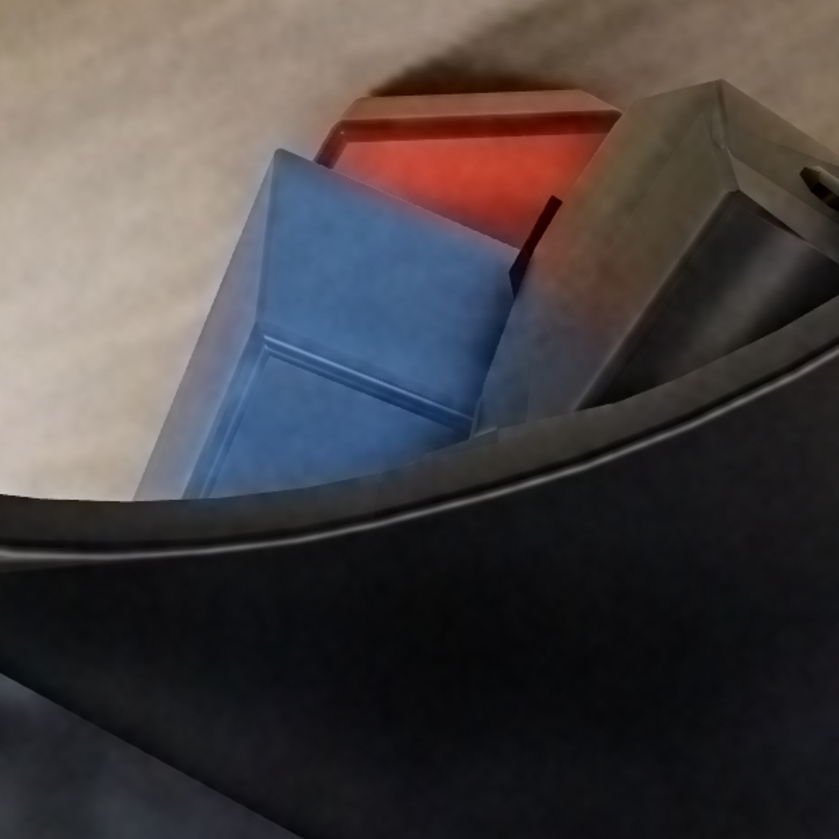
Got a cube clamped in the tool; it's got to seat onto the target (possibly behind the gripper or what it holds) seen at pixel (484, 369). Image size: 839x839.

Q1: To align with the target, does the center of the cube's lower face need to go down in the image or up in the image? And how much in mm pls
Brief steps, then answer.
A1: Leading end at (422, 453), target at (484, 369)
Gap along the axis ≈ 31.9 mm
Pushed straight on, it lands at (422, 364)
Its miss has a component of 5.4 px up in the image
Scale that way ≈ 13.17 px/mm
Offset = 5.4 / 13.17 = 0.4 mm
So: down, 0.4 mm
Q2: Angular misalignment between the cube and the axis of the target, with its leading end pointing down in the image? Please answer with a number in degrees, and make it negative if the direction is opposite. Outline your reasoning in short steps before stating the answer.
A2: Leading end at (422, 453)
10 mm back along its center line: (427, 524)
If it were straight, that would be at (422, 491)
The difference has a component of 34.1 px down in the image
At about 17.47 px/mm, that's 34.1 / 17.47 = 2.0 mm
Its tail end leans asin(2.0 / 10) = 12° that way, so its leading end points up in the image
So: -12
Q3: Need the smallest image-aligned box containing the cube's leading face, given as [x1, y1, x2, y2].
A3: [105, 143, 749, 721]
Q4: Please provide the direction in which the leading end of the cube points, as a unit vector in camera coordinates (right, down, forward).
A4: [-0.06, -0.45, 0.89]
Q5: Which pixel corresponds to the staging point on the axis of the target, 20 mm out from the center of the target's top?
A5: (493, 421)
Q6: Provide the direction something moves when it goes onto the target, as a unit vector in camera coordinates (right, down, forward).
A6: [-0.03, -0.27, 0.96]
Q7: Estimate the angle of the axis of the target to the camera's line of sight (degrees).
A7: 10 degrees
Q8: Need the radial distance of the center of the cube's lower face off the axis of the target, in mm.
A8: 4.7 mm
